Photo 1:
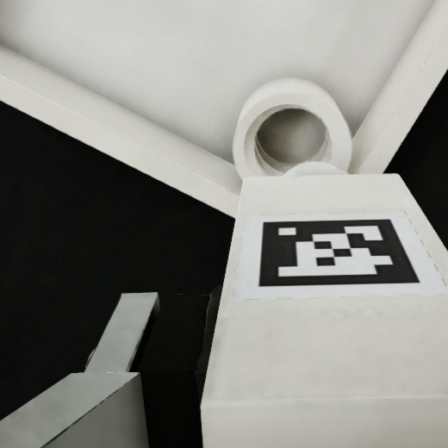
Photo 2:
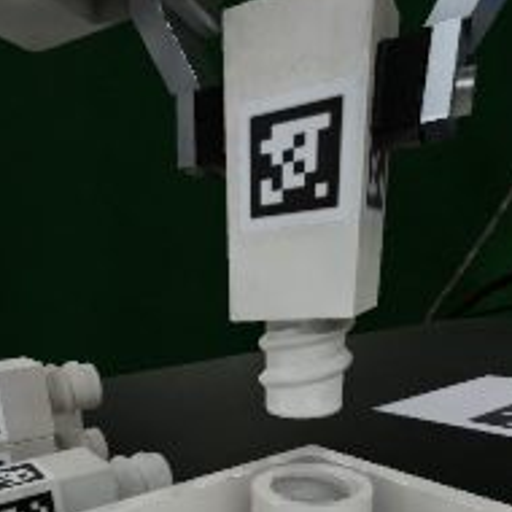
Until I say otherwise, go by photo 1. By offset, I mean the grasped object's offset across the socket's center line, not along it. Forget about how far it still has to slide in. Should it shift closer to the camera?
Yes

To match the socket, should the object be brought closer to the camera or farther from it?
Closer

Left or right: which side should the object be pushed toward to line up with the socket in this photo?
left

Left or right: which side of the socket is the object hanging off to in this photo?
right
